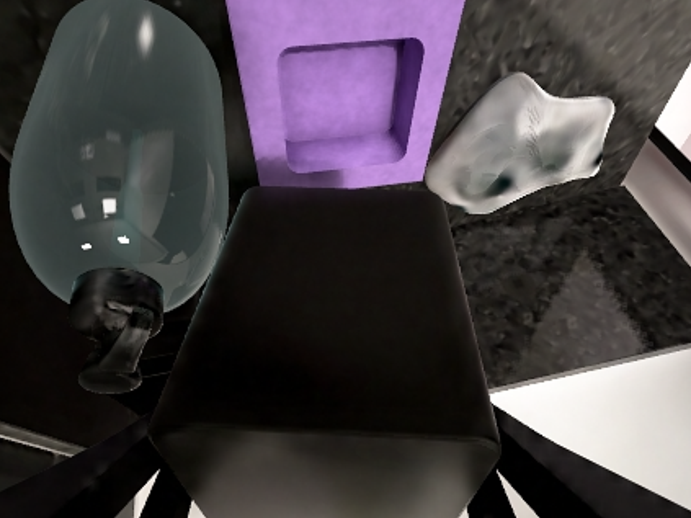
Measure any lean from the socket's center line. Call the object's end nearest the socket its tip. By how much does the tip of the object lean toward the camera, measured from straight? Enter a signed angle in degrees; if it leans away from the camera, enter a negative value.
-15°
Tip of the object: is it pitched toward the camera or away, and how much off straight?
Away, 15°
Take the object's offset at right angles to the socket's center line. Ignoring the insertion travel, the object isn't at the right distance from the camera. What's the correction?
Move it farther from the camera.
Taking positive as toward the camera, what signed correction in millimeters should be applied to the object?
-5.9 mm
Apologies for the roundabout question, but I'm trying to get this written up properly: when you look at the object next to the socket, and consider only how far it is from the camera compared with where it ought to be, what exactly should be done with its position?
Move it farther from the camera
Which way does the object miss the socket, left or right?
left
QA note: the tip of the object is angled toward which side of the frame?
Right
